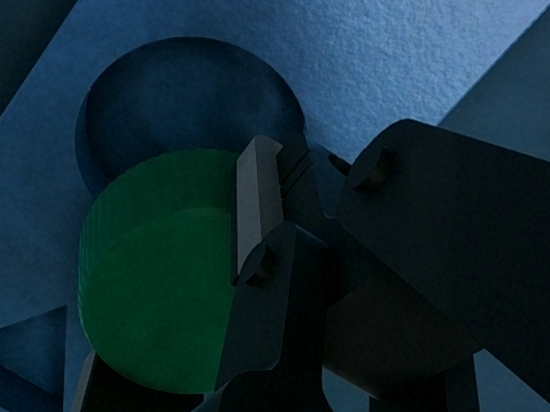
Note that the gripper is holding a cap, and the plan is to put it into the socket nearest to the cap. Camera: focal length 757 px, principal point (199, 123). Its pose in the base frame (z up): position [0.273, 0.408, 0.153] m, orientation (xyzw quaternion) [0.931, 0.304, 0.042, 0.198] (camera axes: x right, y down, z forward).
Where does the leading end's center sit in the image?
(194, 246)
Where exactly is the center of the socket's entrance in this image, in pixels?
(191, 149)
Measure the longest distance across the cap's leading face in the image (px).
229 px
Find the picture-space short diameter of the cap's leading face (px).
182 px
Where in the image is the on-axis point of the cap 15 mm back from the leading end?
(203, 301)
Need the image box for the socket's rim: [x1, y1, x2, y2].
[74, 36, 307, 248]
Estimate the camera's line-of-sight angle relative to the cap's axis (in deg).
38 degrees
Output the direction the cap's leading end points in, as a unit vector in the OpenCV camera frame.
[-0.11, -0.47, 0.88]
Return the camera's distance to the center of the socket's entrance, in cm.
13.8 cm
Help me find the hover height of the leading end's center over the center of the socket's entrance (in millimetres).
6 mm
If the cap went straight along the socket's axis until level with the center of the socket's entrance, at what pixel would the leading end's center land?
(196, 229)
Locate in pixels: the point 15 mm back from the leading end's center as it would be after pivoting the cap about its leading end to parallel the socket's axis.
(190, 295)
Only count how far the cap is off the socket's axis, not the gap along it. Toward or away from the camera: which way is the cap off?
Away from the camera
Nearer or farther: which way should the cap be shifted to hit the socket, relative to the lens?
Nearer
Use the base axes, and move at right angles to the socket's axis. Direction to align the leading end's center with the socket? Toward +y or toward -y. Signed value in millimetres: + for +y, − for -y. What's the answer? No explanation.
13
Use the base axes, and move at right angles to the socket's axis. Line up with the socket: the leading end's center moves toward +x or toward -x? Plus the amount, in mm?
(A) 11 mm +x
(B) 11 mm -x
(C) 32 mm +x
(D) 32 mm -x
B
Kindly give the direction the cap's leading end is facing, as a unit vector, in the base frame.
[-0.17, -0.01, -0.98]
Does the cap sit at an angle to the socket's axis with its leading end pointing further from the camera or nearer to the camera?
Nearer
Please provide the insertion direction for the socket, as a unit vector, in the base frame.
[0.00, 0.00, -1.00]
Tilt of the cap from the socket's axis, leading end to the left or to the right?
Left
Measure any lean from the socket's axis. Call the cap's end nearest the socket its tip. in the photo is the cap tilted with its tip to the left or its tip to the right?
left
